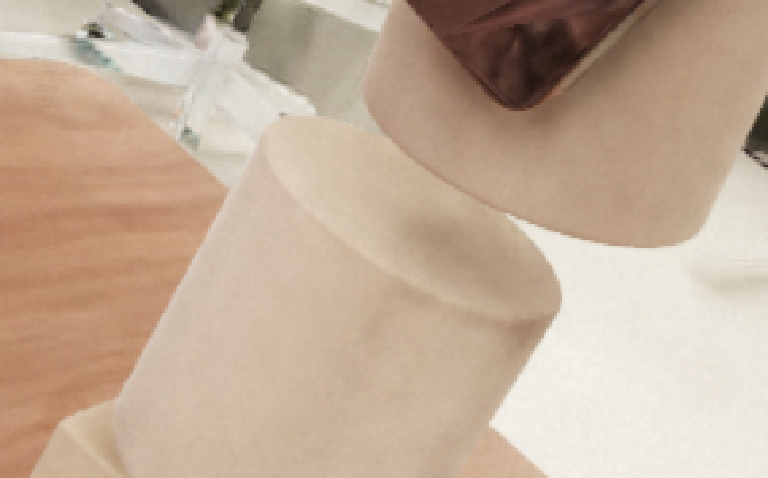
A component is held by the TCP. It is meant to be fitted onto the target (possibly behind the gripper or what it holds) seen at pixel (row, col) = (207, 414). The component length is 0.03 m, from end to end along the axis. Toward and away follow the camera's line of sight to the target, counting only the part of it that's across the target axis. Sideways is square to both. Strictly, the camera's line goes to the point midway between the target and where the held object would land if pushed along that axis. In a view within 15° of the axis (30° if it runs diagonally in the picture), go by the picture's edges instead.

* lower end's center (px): (529, 147)
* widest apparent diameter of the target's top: 346 px
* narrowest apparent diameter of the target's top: 111 px
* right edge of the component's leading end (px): (703, 226)
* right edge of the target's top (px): (567, 303)
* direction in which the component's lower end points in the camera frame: [-0.29, 0.90, 0.32]
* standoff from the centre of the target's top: 10.1 mm
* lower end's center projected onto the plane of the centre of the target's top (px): (467, 249)
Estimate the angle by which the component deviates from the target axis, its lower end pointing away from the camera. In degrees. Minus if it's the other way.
6.8
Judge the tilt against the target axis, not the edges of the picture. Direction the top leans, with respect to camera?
Toward the camera.
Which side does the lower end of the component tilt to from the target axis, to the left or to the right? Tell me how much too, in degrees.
7.5° right
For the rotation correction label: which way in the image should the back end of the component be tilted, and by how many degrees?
Right, 7.5°
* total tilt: 10.1°
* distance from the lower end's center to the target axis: 5.7 mm
